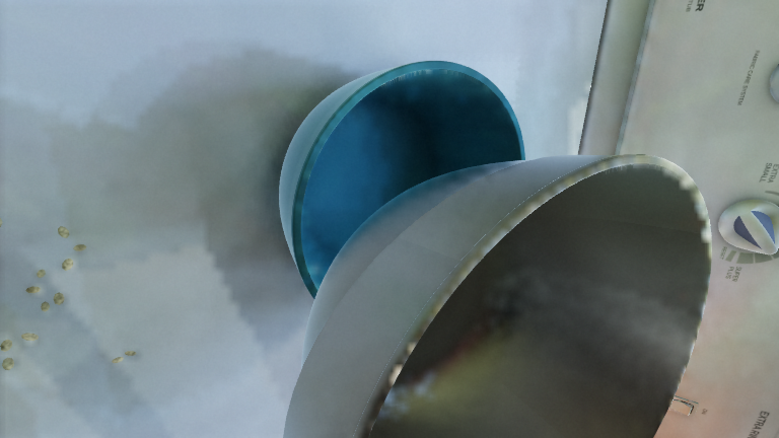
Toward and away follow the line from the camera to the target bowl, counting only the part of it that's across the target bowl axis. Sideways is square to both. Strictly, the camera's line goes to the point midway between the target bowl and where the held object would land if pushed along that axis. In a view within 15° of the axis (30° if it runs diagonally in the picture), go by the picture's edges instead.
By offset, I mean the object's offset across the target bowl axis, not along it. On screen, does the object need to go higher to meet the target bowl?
Yes
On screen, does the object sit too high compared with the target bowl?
No
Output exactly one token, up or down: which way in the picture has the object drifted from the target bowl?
down
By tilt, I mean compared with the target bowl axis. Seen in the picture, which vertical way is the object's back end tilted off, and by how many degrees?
Up, 2°
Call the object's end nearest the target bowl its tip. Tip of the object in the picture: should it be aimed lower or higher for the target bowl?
higher
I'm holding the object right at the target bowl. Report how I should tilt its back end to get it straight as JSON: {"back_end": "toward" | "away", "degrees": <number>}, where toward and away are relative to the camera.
{"back_end": "away", "degrees": 2}
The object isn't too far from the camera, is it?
No, it isn't.
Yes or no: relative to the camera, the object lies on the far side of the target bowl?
No
